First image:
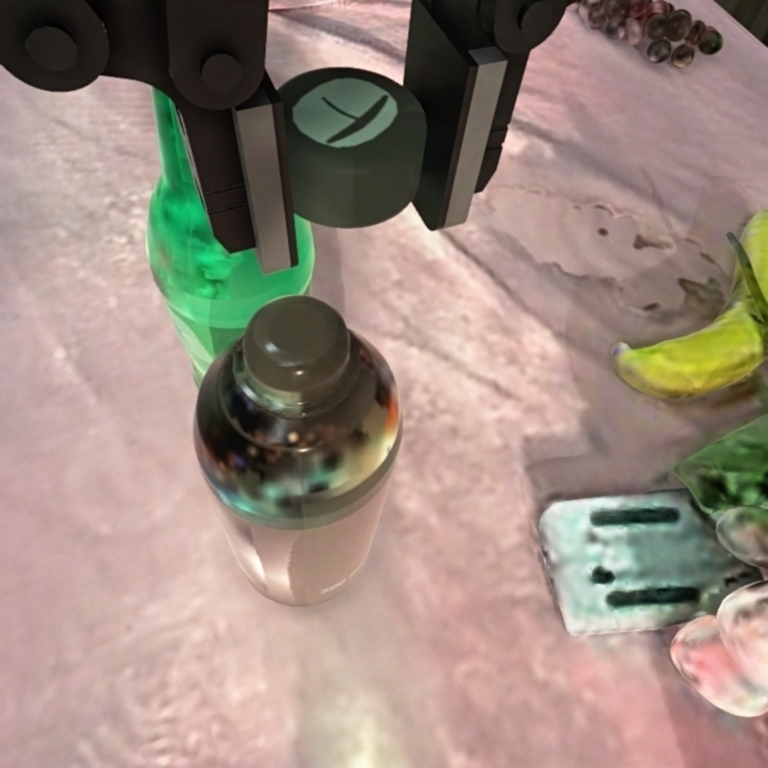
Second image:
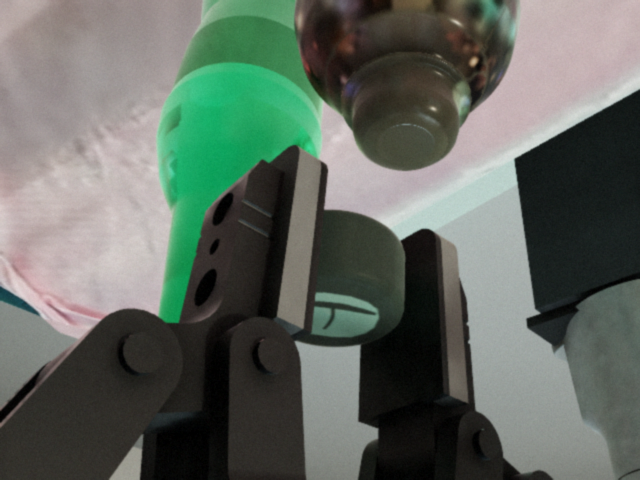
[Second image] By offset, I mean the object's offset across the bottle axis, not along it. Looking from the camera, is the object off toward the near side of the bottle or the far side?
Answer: Near side
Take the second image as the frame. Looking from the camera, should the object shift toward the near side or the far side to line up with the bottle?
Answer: Far side
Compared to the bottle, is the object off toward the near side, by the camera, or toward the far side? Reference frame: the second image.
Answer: Toward the near side, 4.7 mm.
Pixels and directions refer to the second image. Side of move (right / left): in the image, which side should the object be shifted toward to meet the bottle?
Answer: Right
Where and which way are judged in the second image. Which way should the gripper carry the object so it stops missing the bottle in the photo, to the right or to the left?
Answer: It should carry it to the right.
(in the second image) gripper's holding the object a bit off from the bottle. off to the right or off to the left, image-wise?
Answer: to the left
